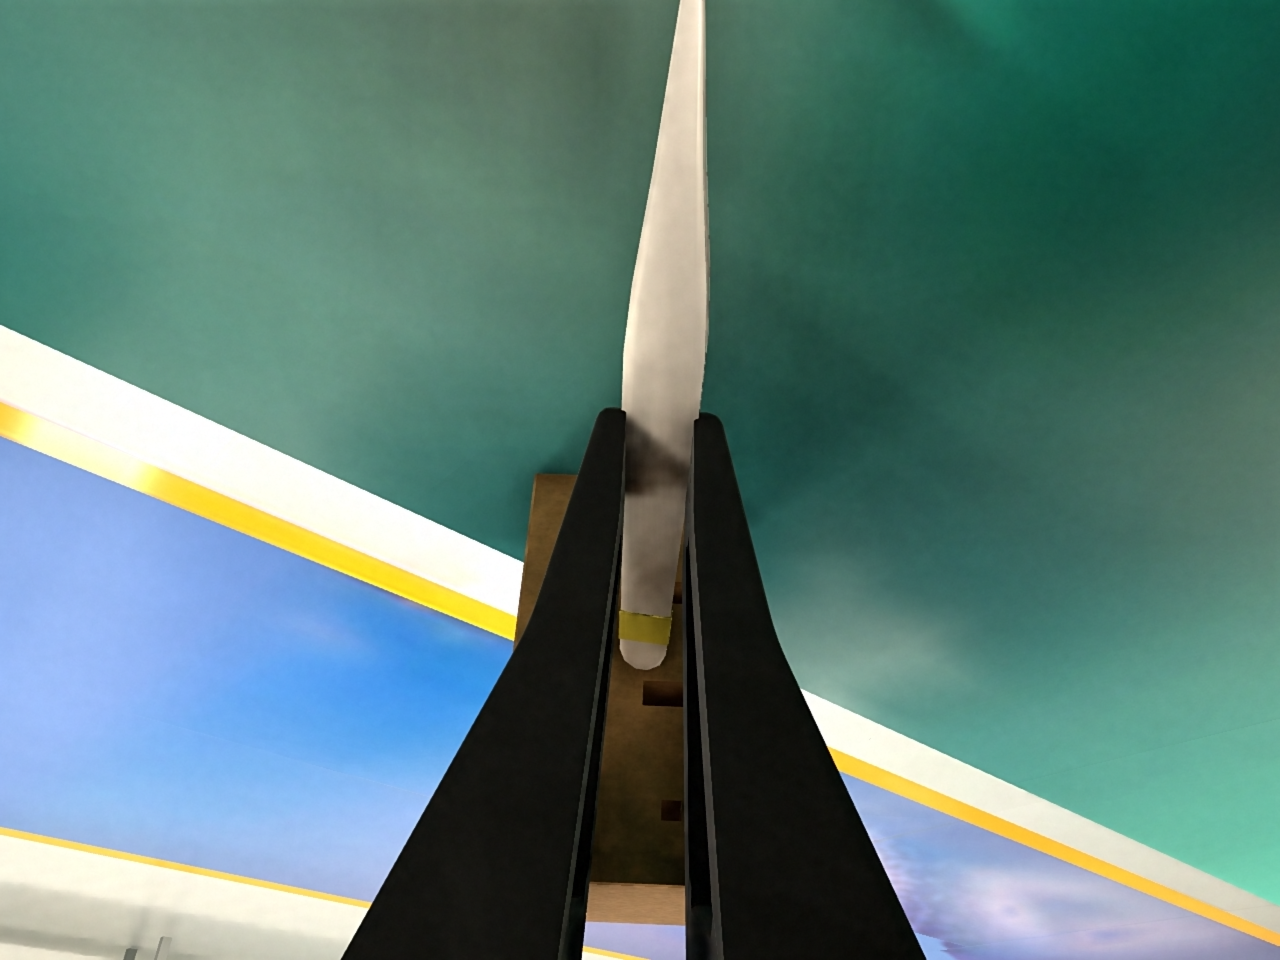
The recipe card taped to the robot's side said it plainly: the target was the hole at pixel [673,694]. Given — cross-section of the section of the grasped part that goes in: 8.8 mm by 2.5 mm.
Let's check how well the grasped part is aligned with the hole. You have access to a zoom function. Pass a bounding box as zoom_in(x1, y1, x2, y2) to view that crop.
zoom_in(540, 560, 750, 770)
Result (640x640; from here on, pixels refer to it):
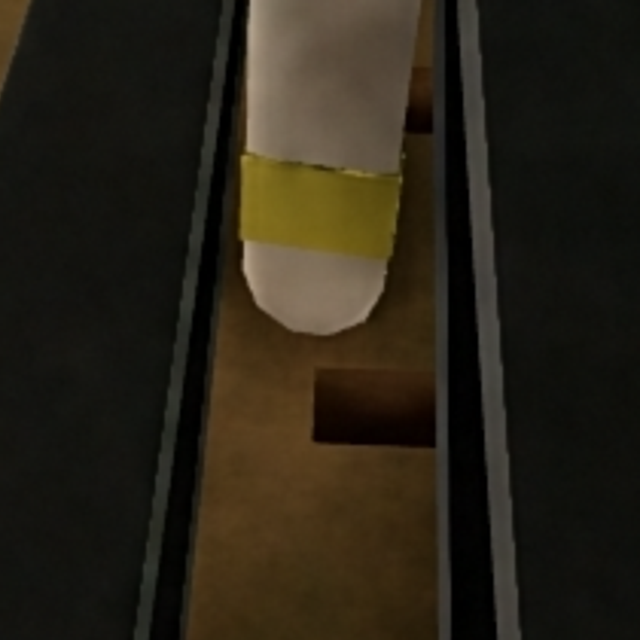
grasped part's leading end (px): (311, 317)
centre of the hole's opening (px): (406, 408)
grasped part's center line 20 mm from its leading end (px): (321, 139)
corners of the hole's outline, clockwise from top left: (314, 367), (500, 374), (500, 450), (311, 443)
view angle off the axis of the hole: 23°
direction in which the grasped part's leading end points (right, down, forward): [-0.02, 0.63, 0.78]
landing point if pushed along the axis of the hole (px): (311, 330)
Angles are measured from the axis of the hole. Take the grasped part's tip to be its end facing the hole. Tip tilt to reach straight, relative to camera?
4° away from the camera.
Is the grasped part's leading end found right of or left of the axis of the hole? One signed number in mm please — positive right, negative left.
-6
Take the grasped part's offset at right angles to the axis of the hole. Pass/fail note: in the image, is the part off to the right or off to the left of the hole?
Off to the left
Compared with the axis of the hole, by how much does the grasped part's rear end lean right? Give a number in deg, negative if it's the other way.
+1
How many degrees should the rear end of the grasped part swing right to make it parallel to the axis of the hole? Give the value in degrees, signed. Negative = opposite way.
-1
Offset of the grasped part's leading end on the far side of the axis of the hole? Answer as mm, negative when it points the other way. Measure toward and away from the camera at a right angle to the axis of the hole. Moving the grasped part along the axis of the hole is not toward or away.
+5
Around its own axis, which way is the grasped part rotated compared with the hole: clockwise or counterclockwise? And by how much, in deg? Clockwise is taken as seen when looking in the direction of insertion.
clockwise, 6°
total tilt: 4°
